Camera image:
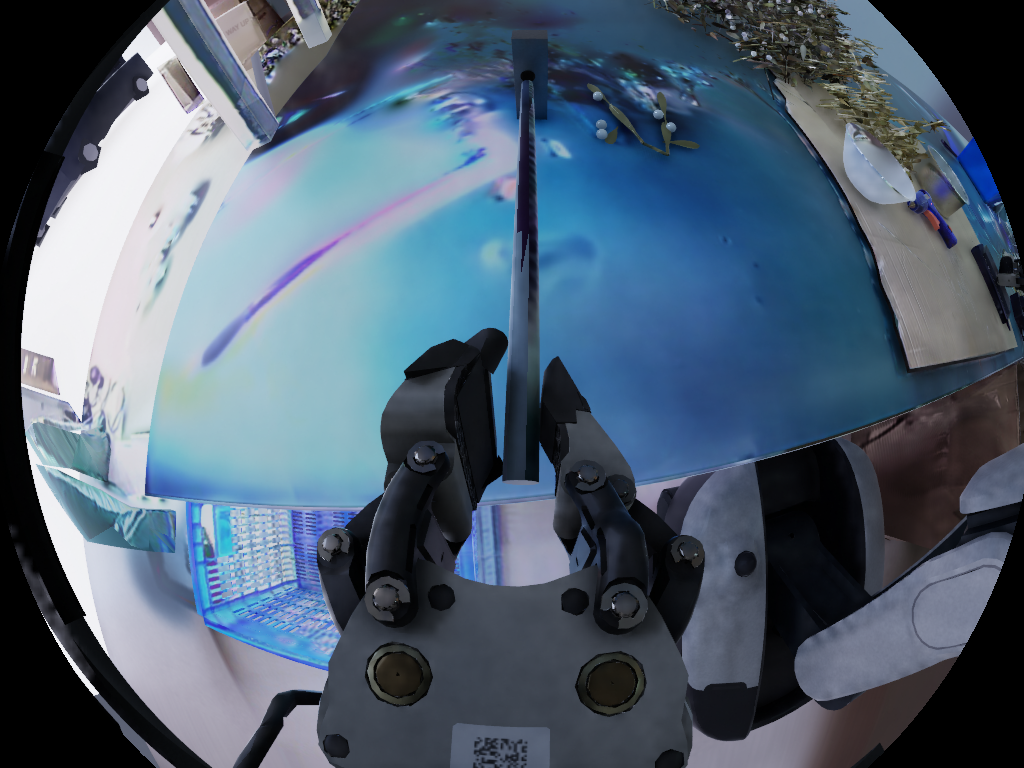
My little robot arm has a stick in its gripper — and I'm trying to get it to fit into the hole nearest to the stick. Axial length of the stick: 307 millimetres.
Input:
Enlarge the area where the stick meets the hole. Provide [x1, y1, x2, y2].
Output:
[480, 40, 580, 140]
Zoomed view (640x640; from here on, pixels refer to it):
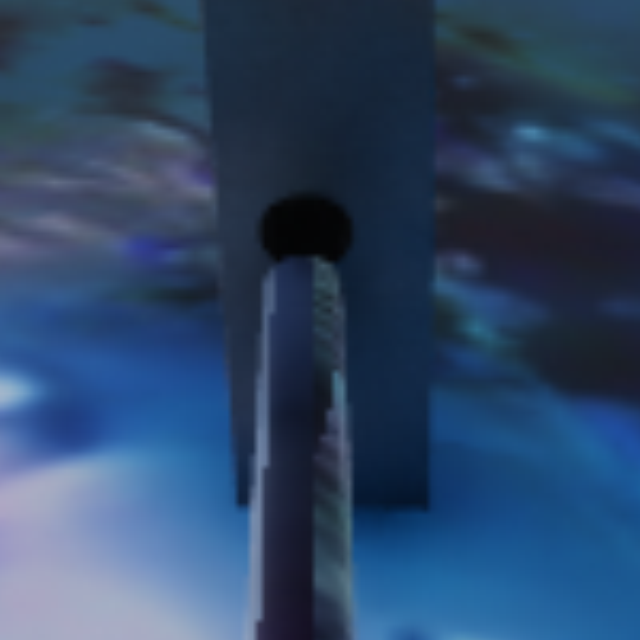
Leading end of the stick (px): (303,288)
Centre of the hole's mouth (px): (306,232)
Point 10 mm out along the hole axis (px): (304,264)
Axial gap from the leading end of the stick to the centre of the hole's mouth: 3.6 mm
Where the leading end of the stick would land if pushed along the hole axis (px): (303,277)
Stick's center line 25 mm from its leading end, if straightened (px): (297,376)

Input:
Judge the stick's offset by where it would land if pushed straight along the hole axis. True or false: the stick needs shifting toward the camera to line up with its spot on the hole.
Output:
True

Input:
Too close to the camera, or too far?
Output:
Too far.

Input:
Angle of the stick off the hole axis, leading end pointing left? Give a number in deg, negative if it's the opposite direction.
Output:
1

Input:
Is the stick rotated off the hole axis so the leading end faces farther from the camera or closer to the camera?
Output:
Farther
